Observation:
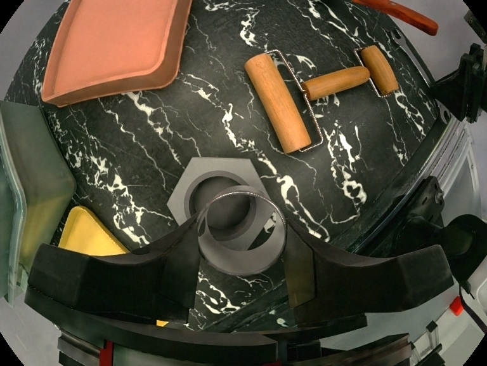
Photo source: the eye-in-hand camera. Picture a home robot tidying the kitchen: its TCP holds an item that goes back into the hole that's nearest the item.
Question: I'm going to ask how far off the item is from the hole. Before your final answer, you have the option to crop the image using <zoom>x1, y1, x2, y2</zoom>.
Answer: <zoom>180, 110, 340, 270</zoom>
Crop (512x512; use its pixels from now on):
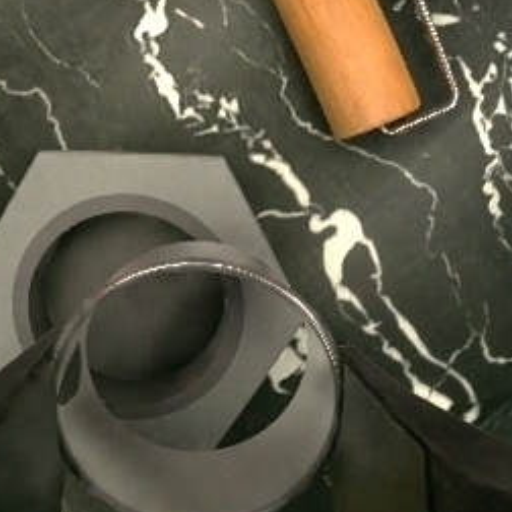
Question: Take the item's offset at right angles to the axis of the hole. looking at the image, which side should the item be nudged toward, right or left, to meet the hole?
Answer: left
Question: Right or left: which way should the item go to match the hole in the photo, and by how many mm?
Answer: Left, 21.1 mm
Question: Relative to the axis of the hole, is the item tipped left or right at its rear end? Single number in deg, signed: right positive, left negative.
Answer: 0
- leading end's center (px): (196, 353)
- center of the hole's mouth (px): (125, 312)
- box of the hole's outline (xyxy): [28, 211, 227, 405]
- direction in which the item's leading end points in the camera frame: [-0.01, -0.14, 0.99]
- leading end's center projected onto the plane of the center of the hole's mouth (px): (197, 323)
